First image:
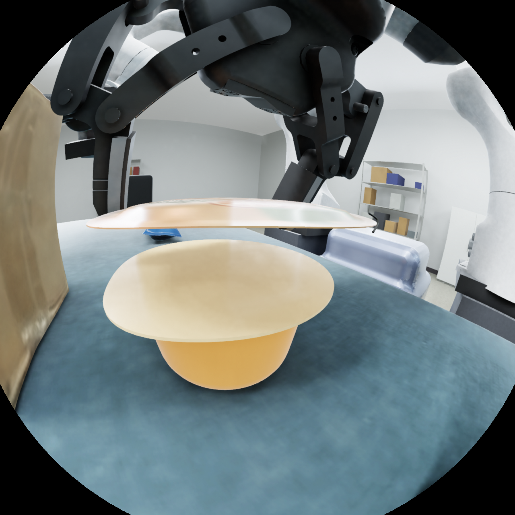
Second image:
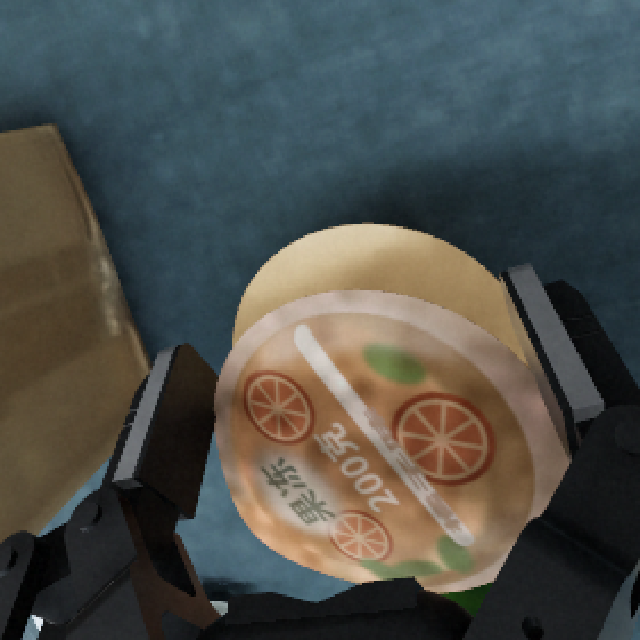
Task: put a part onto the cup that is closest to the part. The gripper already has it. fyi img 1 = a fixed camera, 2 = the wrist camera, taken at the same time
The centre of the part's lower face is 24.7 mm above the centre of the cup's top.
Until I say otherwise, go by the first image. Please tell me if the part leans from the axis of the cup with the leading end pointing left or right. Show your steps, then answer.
Leading end at [236, 206]
10 mm back along its center line: [237, 177]
If it were straight, that would be at [238, 178]
The difference has a component of 0.8 px left
At about 2.92 px/mm, that's 0.8 / 2.92 = 0.3 mm
Its tail end leans asin(0.3 / 10) = 2° that way, so its leading end points right
So: Right
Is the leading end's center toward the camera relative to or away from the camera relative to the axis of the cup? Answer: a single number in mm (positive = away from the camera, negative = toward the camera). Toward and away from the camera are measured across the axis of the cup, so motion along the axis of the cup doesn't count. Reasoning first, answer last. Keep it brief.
The first image: leading end at [236, 206], cup at [220, 265]
The second image: leading end at [368, 460], cup at [368, 378]
Let g be the gap along the axis, d the offset away from the first image's camera, and s the offset to the right in the first image
s ≈ 5.5 mm
In the first image it looks 20.5 mm out along the axis: 0.94 g + 0.35 d - 0.01 s = 20.5
In the second image it looks 19.3 mm out along the axis: 0.58 g - 0.81 d - 0.12 s = 19.3
Solving: g = 24.5 mm, d = -7.1 mm
So: -7.1
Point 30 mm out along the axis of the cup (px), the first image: [222, 191]
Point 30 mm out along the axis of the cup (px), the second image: [345, 447]
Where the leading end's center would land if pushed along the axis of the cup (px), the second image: [383, 402]
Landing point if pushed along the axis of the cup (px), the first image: [233, 272]
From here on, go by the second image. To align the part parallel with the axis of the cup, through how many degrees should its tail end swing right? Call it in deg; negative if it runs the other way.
1
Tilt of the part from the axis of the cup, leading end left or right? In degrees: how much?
Right, 1°
